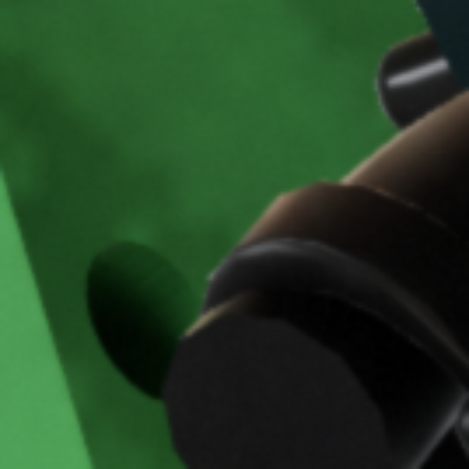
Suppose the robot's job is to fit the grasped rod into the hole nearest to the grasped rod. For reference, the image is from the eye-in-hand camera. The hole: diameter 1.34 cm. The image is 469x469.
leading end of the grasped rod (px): (390, 97)
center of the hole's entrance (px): (150, 320)
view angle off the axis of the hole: 53°
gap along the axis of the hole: 27.1 mm
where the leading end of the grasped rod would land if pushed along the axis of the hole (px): (143, 264)

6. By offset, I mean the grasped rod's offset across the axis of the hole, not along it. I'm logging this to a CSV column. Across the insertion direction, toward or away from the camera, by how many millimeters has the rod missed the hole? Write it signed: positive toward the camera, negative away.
-2.9

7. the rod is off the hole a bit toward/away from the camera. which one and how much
away, 2.9 mm
